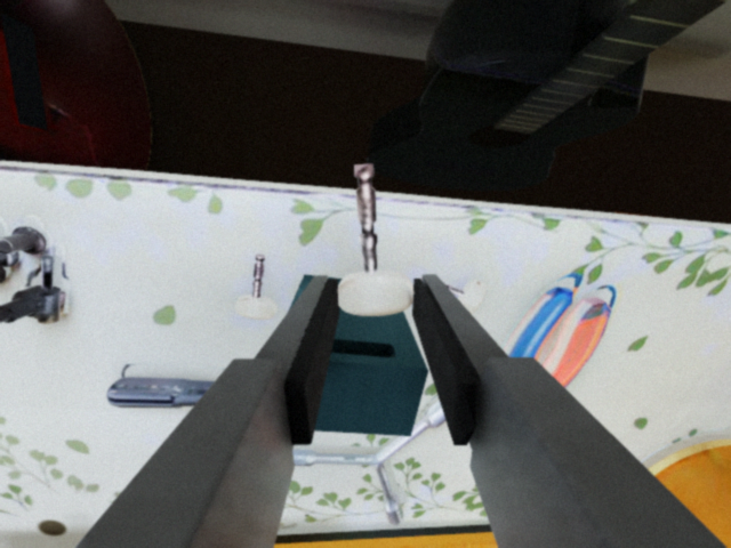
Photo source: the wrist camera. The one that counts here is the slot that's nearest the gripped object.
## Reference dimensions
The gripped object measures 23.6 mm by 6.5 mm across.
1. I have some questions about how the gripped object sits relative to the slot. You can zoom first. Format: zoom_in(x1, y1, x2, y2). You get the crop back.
zoom_in(200, 110, 600, 510)
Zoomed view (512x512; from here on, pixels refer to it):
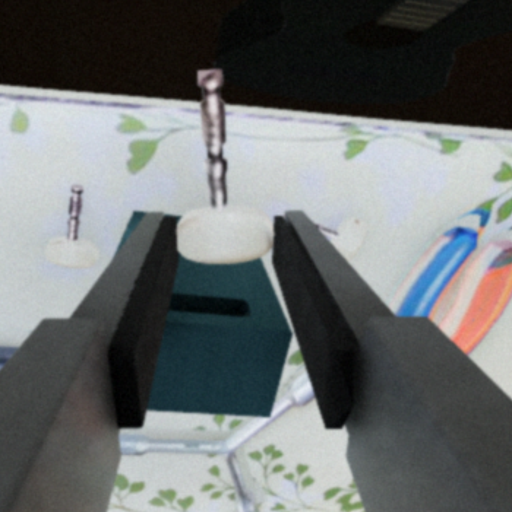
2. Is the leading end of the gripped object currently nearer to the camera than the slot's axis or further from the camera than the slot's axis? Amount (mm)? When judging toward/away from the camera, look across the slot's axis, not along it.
7 mm nearer
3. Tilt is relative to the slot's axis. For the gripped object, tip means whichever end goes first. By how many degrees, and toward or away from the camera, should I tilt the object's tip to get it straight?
2 degrees, toward the camera.
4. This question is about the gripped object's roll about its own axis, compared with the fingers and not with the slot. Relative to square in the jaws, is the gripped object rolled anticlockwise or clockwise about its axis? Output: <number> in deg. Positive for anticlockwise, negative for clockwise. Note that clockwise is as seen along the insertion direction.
0
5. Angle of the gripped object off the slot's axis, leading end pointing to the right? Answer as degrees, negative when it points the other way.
12
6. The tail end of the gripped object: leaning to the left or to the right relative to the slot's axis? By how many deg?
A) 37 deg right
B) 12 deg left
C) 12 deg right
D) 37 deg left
B
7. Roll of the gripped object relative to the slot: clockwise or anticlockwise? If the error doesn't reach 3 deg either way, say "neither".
clockwise
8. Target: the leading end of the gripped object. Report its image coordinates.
x=226, y=259
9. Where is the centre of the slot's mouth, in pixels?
x=205, y=304
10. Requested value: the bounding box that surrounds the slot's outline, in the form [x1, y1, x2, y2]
[159, 292, 252, 317]
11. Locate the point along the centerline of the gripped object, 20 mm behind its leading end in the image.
x=221, y=182
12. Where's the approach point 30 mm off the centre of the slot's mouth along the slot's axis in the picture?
x=222, y=206
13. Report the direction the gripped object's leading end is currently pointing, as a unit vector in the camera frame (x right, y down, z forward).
[0.07, 0.94, 0.34]
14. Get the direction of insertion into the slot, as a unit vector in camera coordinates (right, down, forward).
[-0.15, 0.93, 0.32]
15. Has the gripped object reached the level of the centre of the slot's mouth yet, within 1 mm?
no
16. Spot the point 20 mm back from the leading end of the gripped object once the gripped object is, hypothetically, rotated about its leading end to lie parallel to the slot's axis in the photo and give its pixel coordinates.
x=240, y=182
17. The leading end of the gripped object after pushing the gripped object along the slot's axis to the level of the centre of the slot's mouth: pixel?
x=215, y=322
